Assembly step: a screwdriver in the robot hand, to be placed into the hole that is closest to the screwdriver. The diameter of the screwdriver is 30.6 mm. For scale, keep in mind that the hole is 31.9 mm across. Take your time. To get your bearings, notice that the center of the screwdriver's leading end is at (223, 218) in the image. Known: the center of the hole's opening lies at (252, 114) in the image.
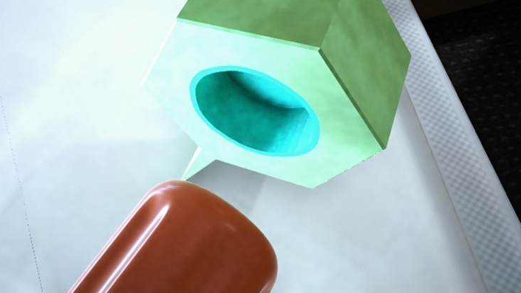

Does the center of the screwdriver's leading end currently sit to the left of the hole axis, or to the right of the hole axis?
Right
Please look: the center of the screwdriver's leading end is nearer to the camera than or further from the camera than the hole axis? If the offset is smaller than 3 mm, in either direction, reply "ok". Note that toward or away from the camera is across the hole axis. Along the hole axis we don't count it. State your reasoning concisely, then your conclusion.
Leading end at (223, 218), hole at (252, 114)
Gap along the axis ≈ 32.2 mm
Pushed straight in, it lands at (276, 99)
Its miss has a component of 23.8 px nearer to the camera
Scale that way ≈ 2.32 px/mm
Offset = 23.8 / 2.32 = 10.3 mm
=> Nearer
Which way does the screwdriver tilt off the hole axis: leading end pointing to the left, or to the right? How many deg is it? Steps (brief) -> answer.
Leading end at (223, 218)
10 mm back along its center line: (194, 259)
If it were straight, that would be at (203, 263)
The difference has a component of 9.7 px to the left
At about 5.24 px/mm, that's 9.7 / 5.24 = 1.9 mm
Its tail end leans asin(1.9 / 10) = 11° that way, so its leading end points to the right
=> 11 degrees right
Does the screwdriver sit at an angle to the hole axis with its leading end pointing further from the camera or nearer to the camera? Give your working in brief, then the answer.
If it were straight, the screwdriver would be seen about 68° from end-on
It's seen about 75° from end-on
Its tail end leans 75 - 68 = 7° further from the camera, so its leading end points nearer to the camera
=> Nearer
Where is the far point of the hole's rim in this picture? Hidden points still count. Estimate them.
(239, 143)
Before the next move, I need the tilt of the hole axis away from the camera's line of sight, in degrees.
57
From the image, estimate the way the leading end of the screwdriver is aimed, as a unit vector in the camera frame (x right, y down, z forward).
[0.58, -0.70, 0.41]
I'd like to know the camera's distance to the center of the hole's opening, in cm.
13.4 cm
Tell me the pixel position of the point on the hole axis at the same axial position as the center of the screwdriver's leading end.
(199, 226)
